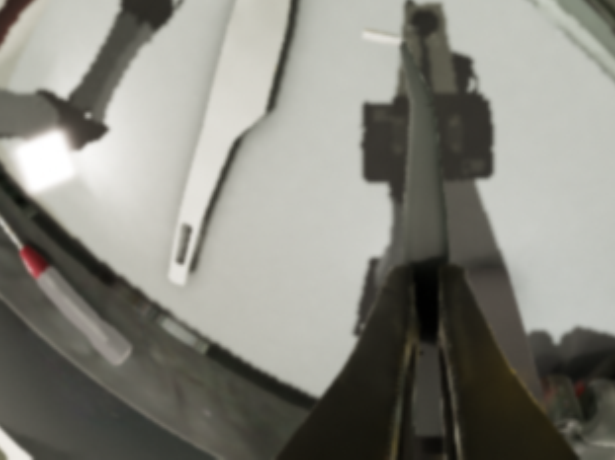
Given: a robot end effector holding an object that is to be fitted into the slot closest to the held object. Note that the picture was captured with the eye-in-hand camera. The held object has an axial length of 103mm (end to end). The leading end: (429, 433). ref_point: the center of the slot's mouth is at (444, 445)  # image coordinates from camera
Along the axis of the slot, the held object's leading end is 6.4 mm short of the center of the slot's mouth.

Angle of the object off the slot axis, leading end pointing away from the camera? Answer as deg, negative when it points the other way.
-1

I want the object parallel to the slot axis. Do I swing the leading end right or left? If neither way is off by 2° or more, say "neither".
neither

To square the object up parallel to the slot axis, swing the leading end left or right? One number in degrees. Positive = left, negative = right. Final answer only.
1

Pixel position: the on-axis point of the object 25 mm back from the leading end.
(427, 369)

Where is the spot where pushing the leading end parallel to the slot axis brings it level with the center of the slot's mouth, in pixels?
(429, 446)

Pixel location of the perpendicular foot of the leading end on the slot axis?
(445, 431)
